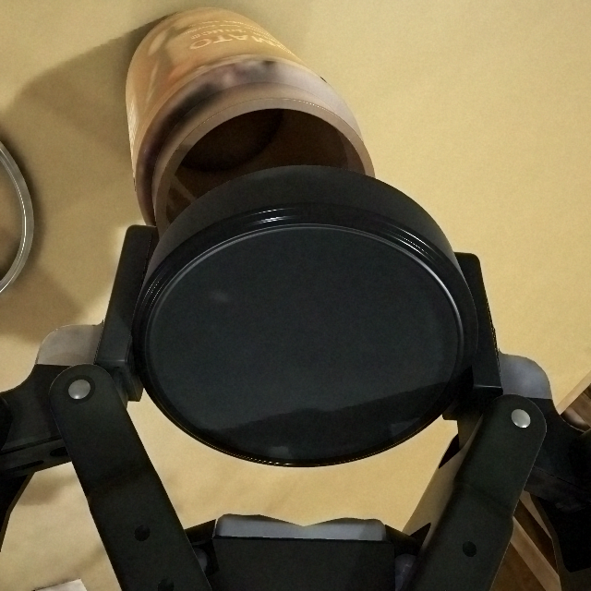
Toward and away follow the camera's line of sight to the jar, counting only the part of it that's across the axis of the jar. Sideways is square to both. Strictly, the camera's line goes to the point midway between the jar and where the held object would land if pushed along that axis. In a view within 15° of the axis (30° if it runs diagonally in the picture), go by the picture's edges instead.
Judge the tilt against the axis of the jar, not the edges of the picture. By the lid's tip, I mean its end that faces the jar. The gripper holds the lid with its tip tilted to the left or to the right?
The tip is tilted to the right.

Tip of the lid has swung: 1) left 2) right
2

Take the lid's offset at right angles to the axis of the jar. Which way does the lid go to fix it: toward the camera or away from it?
Toward the camera, 3.8 mm.

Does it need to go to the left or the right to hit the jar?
right
